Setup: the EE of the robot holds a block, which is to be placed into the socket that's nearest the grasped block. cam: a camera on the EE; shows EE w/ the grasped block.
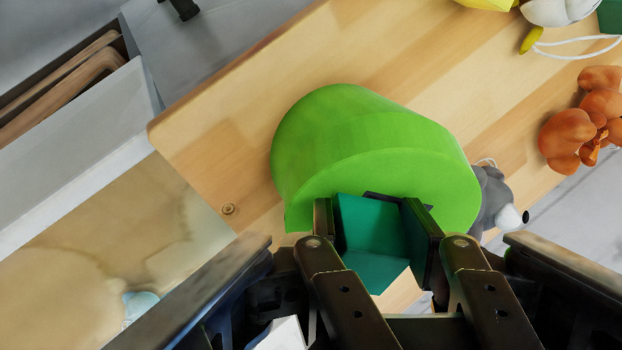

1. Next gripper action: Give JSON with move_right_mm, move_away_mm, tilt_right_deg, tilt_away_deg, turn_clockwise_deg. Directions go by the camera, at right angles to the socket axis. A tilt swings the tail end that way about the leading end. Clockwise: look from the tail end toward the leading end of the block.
{"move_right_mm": 12.4, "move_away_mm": 9.1, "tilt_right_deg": -1, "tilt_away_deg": 0, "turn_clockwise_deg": 0}
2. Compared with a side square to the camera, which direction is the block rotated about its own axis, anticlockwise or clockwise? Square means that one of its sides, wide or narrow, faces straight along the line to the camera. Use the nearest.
clockwise
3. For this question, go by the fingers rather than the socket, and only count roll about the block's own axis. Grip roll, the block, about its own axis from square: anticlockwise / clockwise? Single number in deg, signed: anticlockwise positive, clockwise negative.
-18
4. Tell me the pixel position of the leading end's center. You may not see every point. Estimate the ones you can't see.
(353, 218)
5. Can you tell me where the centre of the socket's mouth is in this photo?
(382, 221)
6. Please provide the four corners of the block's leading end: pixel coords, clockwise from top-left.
(337, 190), (397, 203), (367, 241), (312, 232)
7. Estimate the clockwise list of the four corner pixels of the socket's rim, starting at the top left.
(368, 194), (427, 207), (394, 245), (339, 235)
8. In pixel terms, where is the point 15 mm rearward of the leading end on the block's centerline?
(359, 245)
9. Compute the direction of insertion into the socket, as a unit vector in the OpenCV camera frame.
[-0.06, -0.71, 0.70]
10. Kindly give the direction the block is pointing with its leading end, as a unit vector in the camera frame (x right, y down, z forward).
[-0.08, -0.70, 0.70]
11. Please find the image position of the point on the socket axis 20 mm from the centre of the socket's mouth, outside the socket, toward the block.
(391, 258)
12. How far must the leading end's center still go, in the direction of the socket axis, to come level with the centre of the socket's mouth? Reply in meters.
0.0016 m
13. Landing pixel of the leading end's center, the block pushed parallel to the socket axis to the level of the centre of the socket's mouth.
(353, 215)
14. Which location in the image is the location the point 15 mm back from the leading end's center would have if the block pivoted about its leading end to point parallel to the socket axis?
(358, 245)
